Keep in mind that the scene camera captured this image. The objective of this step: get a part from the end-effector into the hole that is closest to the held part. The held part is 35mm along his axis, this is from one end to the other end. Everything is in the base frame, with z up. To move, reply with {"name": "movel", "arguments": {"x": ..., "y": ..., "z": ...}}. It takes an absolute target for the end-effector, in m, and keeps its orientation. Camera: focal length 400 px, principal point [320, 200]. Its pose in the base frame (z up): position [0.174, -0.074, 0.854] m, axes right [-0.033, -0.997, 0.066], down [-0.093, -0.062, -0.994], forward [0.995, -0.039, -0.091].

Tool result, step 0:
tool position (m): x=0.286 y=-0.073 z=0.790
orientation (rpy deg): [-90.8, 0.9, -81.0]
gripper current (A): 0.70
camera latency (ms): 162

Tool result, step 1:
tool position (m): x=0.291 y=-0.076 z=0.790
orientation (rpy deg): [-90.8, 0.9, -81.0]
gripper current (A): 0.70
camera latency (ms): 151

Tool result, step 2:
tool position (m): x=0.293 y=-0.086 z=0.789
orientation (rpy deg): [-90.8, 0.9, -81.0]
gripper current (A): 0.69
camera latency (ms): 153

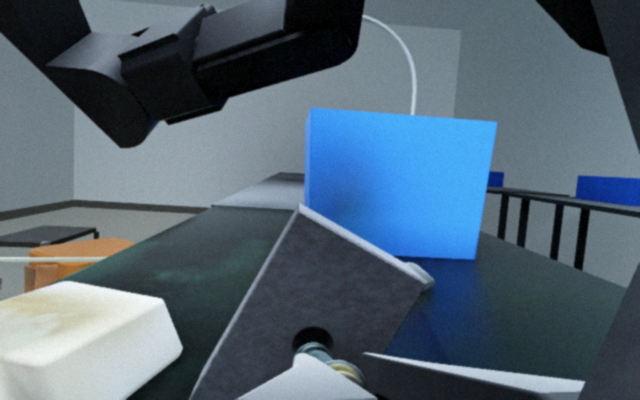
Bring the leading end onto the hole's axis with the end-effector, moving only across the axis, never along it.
{"name": "movel", "arguments": {"x": 0.293, "y": -0.086, "z": 0.792}}
